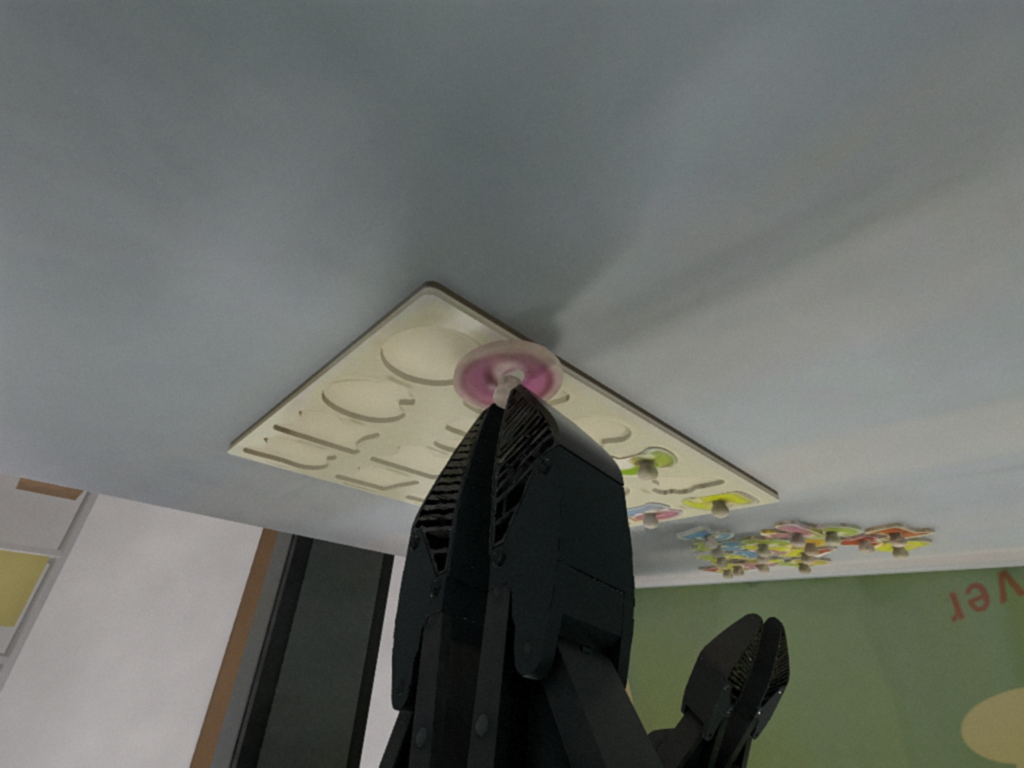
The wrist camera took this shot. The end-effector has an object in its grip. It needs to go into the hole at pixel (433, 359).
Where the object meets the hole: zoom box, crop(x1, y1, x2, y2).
crop(300, 80, 780, 560)
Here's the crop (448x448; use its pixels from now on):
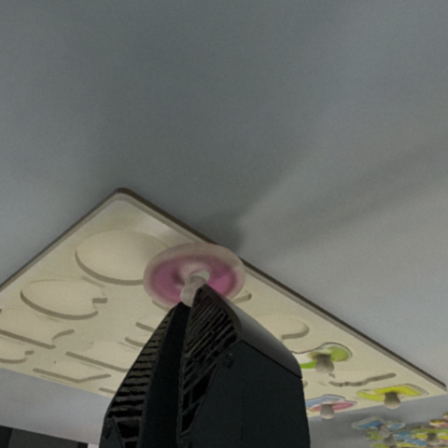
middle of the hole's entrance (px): x=124, y=260
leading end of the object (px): x=192, y=276
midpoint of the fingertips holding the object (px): x=198, y=297
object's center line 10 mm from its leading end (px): x=191, y=295
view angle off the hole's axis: 58°
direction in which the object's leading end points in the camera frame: [0.06, -0.80, 0.60]
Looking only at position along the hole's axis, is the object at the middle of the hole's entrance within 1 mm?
no
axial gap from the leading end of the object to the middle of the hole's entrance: 7.8 mm
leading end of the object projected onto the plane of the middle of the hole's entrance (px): x=193, y=260
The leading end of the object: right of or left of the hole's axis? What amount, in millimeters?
29.0 mm right
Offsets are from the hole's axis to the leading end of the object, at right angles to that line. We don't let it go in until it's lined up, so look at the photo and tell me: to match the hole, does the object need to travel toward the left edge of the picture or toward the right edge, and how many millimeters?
Toward the left edge, 29.0 mm
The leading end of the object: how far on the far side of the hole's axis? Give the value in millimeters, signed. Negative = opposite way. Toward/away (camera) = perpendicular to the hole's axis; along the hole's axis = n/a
-6.2
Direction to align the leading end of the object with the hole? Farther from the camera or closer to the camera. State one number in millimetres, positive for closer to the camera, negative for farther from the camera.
-6.2
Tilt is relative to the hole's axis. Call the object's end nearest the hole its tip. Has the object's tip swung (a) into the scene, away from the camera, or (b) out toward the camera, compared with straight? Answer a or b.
a
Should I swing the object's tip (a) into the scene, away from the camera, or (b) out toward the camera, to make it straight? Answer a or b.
b
